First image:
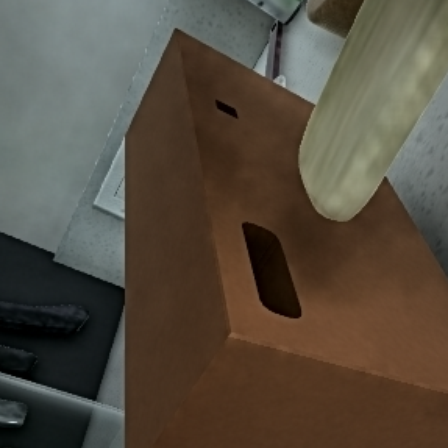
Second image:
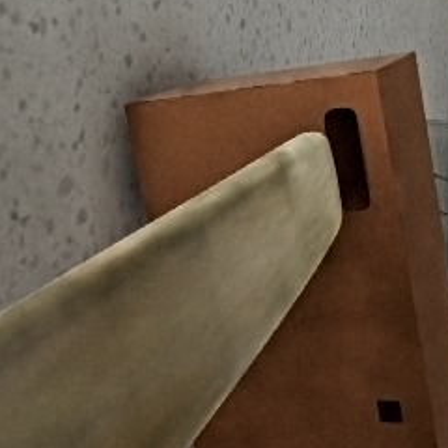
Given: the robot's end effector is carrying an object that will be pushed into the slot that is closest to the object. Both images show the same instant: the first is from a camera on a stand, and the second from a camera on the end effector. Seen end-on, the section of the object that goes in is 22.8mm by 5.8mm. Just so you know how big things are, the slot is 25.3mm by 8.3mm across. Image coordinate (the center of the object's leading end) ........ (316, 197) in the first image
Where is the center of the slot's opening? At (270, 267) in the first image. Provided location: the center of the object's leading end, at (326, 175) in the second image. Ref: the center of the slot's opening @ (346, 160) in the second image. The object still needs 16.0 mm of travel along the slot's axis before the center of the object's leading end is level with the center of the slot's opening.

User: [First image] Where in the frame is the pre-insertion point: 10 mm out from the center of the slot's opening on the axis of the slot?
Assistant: (300, 224)
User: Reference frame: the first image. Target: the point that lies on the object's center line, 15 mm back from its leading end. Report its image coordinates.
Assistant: (360, 117)
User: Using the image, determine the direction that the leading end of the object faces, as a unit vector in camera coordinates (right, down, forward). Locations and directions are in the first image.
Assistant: [-0.46, 0.70, 0.55]
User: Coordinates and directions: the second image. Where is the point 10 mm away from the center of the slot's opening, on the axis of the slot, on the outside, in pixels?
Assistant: (333, 171)
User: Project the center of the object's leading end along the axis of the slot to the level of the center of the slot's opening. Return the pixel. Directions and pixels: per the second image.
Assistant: (349, 157)
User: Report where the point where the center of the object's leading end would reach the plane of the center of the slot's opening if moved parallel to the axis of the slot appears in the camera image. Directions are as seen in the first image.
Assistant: (267, 268)
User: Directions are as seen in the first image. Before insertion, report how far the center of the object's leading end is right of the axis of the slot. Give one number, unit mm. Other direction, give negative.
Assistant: -0.3
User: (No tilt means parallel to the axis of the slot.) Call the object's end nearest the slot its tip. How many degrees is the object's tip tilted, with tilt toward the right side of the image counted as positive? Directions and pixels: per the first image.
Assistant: 5°
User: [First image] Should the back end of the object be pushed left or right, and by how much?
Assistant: Right, 5°
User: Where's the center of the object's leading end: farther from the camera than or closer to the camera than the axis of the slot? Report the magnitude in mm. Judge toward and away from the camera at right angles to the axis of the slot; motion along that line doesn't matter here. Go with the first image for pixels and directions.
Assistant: 0.8 mm closer
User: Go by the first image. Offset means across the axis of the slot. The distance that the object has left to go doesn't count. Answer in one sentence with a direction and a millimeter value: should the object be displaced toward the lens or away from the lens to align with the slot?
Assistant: It should be displaced 0.8 mm away from the lens.
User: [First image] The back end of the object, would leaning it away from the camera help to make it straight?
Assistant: Yes
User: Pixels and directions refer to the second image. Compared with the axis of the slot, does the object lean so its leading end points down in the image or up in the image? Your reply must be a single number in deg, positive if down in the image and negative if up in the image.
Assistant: 3
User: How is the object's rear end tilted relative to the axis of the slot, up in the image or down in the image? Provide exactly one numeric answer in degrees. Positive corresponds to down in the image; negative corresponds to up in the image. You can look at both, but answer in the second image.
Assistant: -3
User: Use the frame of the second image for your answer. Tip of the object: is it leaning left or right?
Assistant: Left.
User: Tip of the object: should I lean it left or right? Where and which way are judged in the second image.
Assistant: Right.
